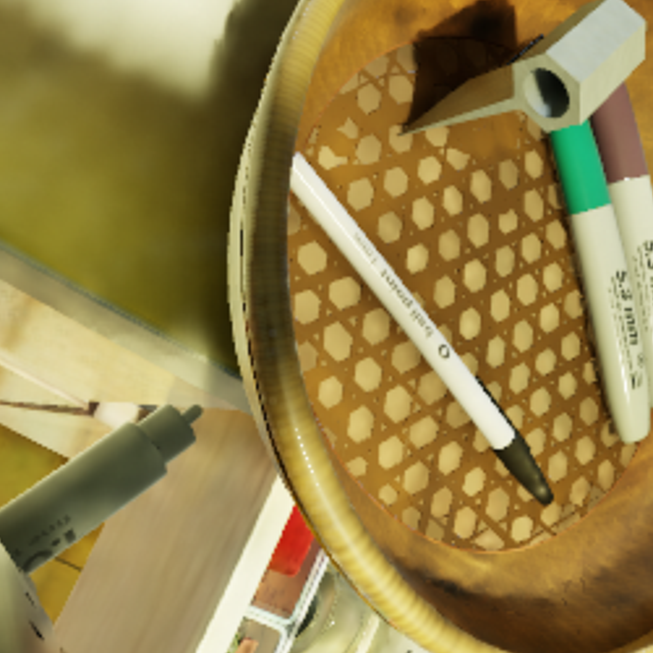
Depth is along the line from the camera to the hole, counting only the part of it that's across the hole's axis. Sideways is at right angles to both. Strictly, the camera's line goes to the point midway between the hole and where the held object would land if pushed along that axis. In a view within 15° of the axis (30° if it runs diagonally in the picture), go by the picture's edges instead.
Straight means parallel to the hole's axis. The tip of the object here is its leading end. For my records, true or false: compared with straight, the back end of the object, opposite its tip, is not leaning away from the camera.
True
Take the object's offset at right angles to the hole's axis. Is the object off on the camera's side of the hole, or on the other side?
the camera's side
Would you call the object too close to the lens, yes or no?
Yes
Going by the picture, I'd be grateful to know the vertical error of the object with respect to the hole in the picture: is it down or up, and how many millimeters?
Down, 4.2 mm
